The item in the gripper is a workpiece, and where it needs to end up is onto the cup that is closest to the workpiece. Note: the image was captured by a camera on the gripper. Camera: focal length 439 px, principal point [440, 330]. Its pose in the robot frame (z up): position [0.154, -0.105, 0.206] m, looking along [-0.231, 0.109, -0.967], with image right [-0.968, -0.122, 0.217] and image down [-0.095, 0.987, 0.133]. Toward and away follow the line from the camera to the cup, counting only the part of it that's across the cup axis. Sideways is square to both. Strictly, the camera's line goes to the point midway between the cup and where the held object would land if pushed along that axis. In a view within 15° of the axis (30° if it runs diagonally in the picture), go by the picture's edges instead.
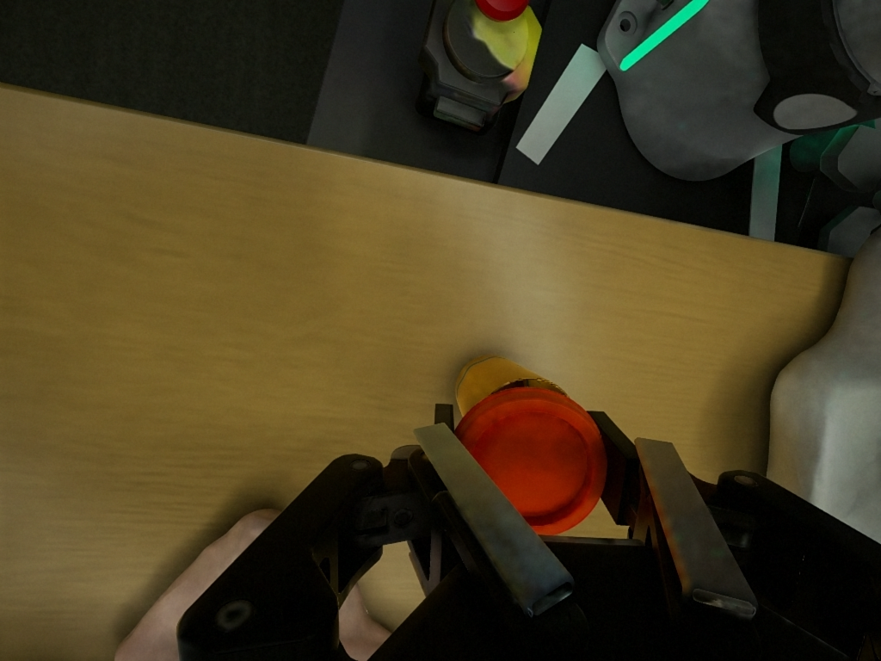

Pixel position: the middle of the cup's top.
[527, 431]

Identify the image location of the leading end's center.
[525, 460]

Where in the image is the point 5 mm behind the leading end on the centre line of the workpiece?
[529, 467]

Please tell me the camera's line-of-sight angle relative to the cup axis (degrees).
31.3°

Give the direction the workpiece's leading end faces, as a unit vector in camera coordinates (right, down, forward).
[-0.03, -0.19, 0.98]

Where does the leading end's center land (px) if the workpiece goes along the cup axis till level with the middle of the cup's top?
[500, 433]

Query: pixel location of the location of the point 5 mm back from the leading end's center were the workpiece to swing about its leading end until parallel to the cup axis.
[531, 466]

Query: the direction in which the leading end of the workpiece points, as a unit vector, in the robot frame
[-0.18, -0.08, -0.98]

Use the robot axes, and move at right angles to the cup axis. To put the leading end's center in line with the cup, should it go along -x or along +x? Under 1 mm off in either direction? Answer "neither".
-x

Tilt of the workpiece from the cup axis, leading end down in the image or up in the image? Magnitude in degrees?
up, 10.2°

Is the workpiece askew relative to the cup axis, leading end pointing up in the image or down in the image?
up

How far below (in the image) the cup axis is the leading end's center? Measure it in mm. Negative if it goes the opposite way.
8

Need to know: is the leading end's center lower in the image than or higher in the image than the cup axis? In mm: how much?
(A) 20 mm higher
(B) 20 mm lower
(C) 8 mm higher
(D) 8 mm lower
D

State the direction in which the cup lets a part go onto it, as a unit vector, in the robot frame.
[0.00, 0.00, -1.00]

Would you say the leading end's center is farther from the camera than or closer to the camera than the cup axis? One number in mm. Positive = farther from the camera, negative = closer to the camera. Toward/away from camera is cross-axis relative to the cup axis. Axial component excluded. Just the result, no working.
-8

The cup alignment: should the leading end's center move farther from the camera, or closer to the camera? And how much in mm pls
farther, 8 mm

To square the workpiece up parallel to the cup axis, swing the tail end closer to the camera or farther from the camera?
farther

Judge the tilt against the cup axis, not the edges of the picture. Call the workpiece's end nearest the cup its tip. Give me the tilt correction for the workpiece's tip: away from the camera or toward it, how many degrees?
Toward the camera, 5.6°

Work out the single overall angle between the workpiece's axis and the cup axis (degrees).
11.6°
